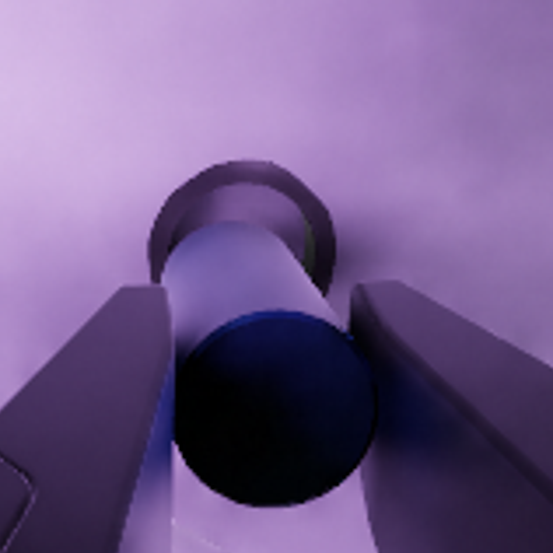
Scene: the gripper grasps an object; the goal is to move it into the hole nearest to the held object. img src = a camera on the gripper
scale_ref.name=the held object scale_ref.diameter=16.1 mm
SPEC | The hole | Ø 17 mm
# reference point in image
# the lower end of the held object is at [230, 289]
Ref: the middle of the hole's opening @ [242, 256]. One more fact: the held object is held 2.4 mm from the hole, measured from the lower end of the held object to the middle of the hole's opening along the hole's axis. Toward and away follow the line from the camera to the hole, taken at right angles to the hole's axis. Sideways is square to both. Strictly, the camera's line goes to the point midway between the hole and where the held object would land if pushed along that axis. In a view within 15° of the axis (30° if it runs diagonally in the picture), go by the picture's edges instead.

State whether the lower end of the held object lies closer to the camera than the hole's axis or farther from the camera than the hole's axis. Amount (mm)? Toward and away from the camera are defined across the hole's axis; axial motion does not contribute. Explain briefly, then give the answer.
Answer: Leading end at [230, 289], hole at [242, 256]
Gap along the axis ≈ 2.4 mm
Pushed straight in, it lands at [228, 284]
Its miss has a component of 20.2 px farther from the camera
Scale that way ≈ 8.35 px/mm
Offset = 20.2 / 8.35 = 2.4 mm
Final answer: farther, 2.4 mm

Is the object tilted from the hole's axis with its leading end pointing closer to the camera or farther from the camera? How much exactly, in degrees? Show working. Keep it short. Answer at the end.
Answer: Leading end at [230, 289]
30 mm back along its center line: [254, 352]
If it were straight, that would be at [264, 377]
The difference has a component of 25.7 px closer to the camera
At about 10.27 px/mm, that's 25.7 / 10.27 = 2.5 mm
Its tail end leans asin(2.5 / 30) = 5° that way, so its leading end points farther from the camera
Final answer: farther, 5°

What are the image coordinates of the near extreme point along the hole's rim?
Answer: [214, 188]

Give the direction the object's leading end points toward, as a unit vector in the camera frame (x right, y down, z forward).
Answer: [-0.05, -0.05, 1.00]
